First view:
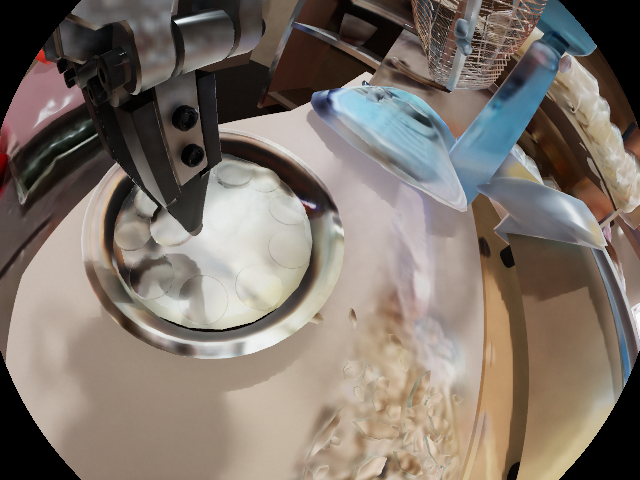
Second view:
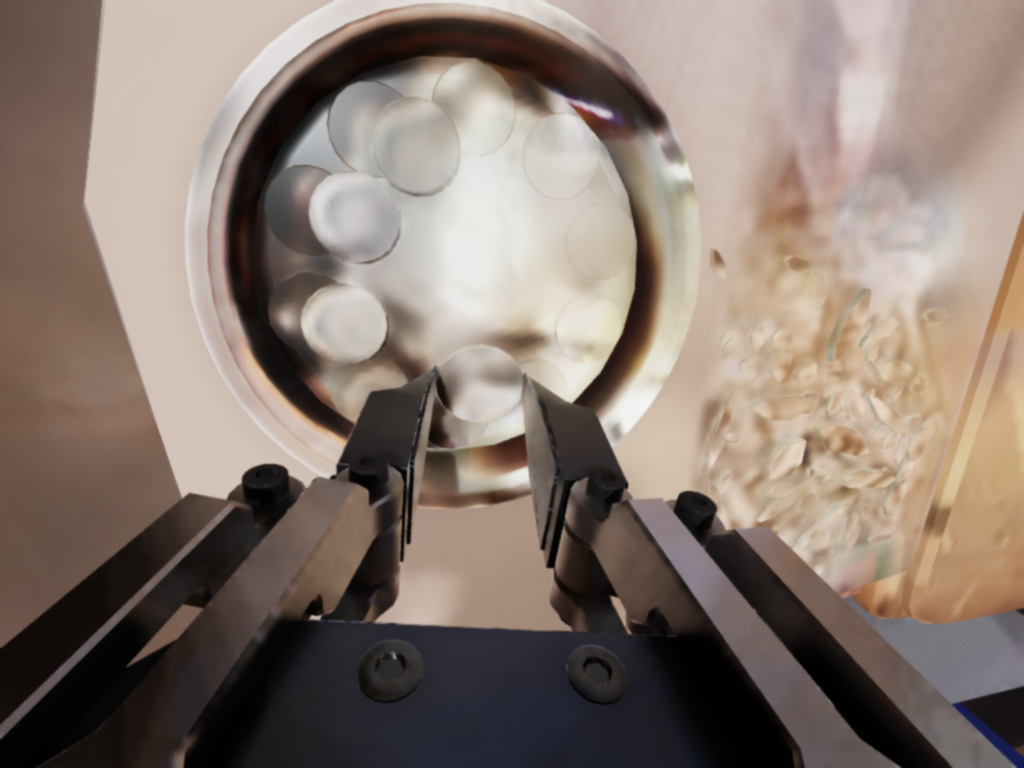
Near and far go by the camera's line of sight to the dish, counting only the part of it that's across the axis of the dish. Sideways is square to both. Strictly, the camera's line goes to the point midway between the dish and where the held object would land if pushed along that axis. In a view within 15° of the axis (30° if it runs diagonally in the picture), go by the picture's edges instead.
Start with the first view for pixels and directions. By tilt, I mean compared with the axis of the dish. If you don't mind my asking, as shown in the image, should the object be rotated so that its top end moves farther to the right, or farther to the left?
Its top end should move 16.7° farther to the right.

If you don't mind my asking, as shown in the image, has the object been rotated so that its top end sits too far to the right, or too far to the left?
Its top end sits 16.7° too far to the left.

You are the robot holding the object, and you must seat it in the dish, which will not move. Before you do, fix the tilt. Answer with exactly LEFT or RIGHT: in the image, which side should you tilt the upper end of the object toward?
RIGHT

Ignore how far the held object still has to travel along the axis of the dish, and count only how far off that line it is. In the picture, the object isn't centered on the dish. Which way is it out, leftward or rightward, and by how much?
Leftward, 18.6 mm

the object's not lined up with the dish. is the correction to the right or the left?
to the right

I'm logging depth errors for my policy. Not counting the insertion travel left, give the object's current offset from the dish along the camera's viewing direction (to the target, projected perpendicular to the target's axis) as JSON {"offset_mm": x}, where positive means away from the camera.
{"offset_mm": -18.2}

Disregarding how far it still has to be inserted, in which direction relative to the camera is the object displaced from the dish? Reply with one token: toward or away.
toward

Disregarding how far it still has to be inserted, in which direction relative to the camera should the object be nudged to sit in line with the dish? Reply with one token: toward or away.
away

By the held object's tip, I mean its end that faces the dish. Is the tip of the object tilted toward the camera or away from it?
away

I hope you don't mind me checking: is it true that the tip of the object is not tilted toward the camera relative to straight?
Yes
